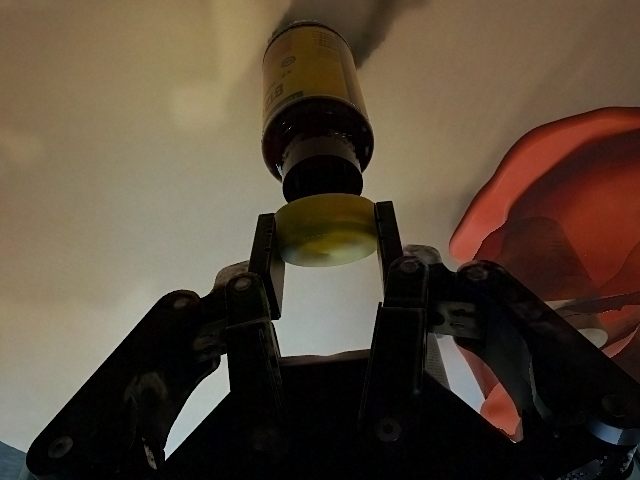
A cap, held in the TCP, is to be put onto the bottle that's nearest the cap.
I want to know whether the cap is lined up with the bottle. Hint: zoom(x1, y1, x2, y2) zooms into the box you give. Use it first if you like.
zoom(240, 100, 440, 300)
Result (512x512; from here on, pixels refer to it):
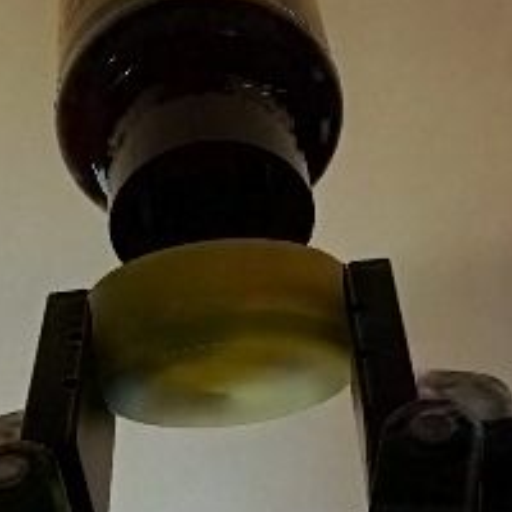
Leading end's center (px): (218, 298)
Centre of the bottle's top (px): (212, 225)
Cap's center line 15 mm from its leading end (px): (228, 392)
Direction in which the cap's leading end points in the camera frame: [-0.10, -0.93, 0.36]
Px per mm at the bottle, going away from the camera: 4.8

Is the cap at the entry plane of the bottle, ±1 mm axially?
No
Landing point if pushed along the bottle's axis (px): (211, 234)

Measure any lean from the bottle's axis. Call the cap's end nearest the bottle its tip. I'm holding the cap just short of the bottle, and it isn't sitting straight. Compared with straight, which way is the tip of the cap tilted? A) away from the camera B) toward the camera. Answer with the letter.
B

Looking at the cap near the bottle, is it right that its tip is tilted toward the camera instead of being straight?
Yes

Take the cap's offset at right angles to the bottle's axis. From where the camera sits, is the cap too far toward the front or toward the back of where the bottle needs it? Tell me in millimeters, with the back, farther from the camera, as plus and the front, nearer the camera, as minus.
+2 mm

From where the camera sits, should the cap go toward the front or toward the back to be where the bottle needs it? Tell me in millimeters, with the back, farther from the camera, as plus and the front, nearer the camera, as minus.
-2 mm
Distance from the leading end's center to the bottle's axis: 2 mm
